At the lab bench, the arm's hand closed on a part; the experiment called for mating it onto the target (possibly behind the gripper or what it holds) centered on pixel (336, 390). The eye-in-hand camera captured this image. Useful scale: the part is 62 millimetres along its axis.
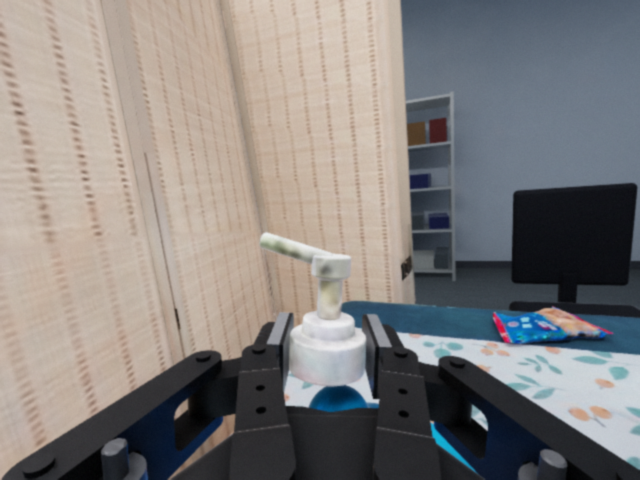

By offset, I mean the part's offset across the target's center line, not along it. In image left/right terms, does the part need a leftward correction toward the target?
No

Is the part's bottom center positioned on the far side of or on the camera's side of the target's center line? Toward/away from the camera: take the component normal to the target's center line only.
Far side

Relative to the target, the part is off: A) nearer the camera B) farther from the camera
B

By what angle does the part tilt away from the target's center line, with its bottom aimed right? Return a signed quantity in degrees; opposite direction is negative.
-8

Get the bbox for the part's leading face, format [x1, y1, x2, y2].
[288, 351, 365, 387]

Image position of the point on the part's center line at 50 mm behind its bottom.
(331, 262)

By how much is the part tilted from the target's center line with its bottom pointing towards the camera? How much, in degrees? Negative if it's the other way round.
7

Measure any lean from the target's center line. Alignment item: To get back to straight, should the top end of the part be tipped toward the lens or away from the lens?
The top end should be tipped 7° toward the lens.

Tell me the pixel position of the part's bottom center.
(326, 367)

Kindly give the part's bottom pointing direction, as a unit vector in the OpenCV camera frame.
[-0.05, 1.00, 0.06]

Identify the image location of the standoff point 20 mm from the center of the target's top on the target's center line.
(332, 350)

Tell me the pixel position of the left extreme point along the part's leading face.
(288, 365)

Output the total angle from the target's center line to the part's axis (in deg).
10 degrees
